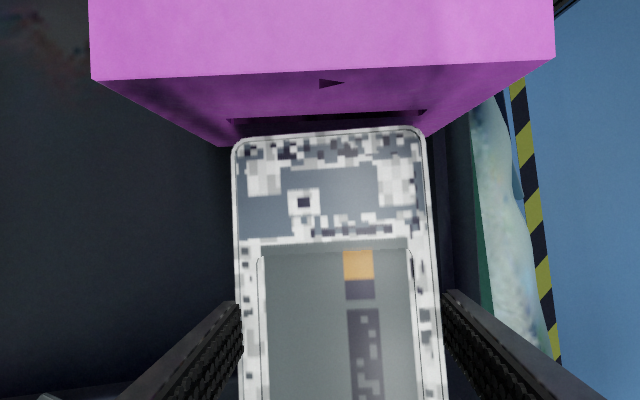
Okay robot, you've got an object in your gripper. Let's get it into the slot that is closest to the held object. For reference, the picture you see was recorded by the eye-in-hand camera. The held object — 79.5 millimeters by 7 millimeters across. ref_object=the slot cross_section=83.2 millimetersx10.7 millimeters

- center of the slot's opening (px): [326, 117]
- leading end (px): [325, 132]
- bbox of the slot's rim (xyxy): [224, 109, 428, 124]
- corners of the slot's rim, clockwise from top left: [224, 118], [428, 109], [420, 115], [231, 124]
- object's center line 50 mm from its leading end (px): [332, 254]
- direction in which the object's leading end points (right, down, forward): [-0.06, -0.99, 0.09]
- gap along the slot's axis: 7.2 mm
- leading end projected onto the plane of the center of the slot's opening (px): [324, 115]

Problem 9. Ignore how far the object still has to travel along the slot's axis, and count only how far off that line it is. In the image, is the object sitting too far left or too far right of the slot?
Left

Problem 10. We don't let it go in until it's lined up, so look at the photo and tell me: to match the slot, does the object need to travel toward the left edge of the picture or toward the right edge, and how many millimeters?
Toward the right edge, 0.6 mm

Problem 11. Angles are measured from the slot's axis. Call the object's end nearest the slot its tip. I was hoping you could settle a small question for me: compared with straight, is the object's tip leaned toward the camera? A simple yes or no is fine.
No

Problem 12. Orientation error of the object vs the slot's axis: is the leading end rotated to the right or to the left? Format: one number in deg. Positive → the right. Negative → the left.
-1

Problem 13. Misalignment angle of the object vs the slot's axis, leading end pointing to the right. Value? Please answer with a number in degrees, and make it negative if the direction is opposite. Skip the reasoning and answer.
-1

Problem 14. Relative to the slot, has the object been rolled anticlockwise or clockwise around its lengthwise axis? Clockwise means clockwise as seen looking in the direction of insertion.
anticlockwise
